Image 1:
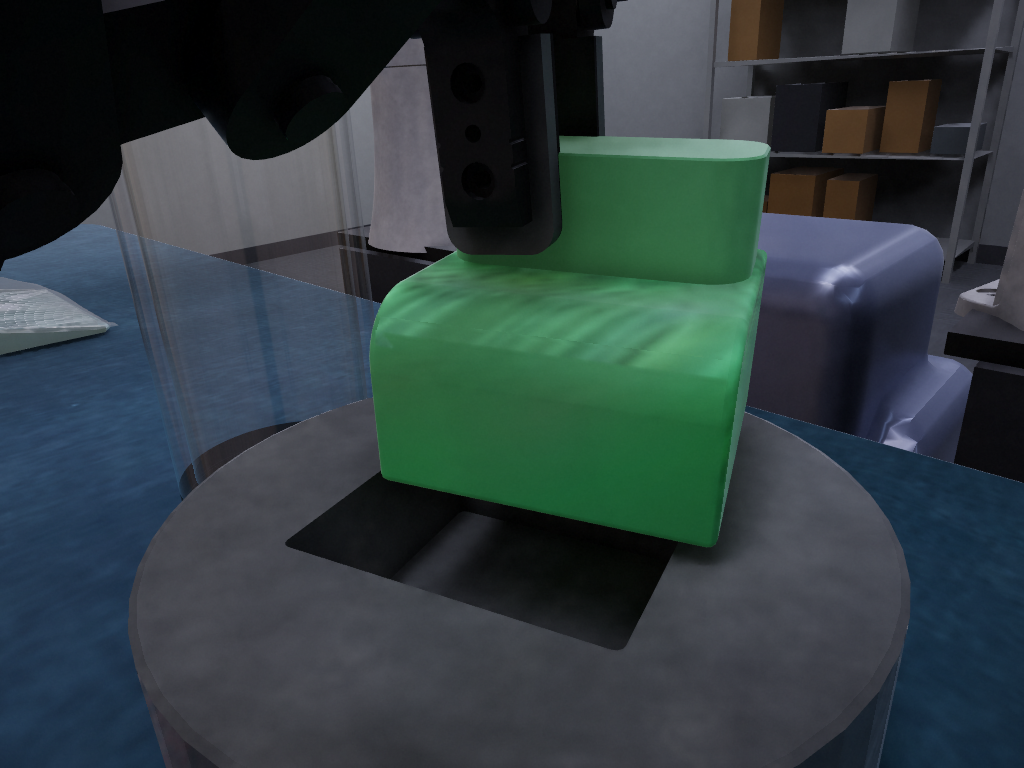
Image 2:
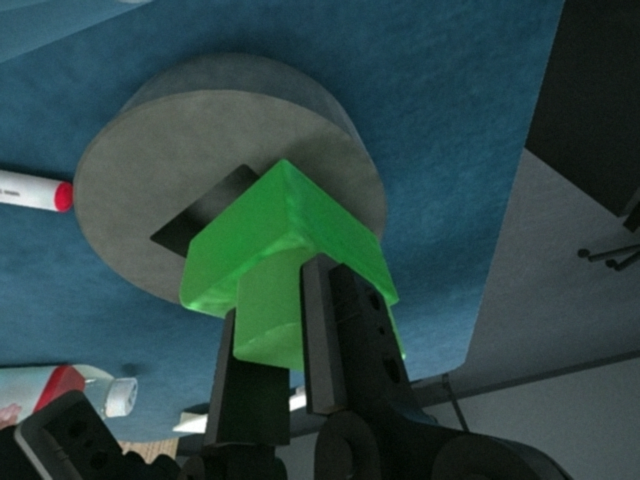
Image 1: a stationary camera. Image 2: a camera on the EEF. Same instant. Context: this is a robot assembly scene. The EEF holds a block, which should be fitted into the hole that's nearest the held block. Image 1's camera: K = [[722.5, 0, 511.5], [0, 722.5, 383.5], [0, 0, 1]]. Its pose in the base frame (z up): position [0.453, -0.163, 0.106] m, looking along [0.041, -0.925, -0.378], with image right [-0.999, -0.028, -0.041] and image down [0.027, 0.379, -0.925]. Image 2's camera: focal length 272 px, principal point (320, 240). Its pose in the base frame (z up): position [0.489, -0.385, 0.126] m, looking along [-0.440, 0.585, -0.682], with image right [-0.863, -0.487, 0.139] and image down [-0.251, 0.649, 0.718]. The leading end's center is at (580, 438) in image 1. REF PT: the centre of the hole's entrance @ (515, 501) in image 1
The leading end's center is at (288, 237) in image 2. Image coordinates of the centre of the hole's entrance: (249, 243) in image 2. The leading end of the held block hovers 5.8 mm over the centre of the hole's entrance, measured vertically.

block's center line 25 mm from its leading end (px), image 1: (582, 330)
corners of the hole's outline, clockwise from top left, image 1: (280, 545), (454, 415), (717, 464), (622, 653)
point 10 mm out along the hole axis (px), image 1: (513, 457)
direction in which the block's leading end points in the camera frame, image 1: [0.02, 0.91, 0.42]
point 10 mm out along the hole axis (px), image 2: (248, 258)
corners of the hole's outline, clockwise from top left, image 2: (147, 238), (243, 161), (335, 246), (252, 293)
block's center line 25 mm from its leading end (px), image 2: (292, 282)
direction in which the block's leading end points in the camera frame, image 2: [-0.14, -0.76, 0.64]
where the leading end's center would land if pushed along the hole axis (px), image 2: (288, 229)
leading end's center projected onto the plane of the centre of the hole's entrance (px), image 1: (580, 462)
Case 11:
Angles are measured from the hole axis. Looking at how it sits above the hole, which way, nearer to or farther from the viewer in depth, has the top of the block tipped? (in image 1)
Toward the viewer
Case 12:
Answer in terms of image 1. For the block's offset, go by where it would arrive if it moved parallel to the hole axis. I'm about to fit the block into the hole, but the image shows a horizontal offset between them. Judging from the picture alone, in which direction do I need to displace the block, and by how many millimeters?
Left, 13.8 mm.
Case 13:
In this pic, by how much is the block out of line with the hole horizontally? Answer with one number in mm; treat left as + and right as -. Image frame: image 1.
-13.8 mm
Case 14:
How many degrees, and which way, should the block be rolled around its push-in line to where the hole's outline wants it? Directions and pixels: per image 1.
6° clockwise.
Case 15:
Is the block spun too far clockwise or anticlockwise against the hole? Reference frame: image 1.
anticlockwise
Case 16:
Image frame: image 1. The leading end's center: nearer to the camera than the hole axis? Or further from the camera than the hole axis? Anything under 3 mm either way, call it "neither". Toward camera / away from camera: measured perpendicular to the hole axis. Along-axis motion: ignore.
further
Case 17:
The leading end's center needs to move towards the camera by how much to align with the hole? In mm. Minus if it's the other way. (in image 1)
16.1
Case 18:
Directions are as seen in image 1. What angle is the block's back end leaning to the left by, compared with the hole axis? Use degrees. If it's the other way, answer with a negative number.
-1
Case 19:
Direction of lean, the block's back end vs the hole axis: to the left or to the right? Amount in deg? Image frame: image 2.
0°
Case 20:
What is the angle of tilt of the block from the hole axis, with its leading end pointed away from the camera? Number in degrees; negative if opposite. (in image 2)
-3
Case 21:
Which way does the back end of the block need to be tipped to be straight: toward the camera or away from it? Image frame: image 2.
The back end needs to be tipped toward the camera.
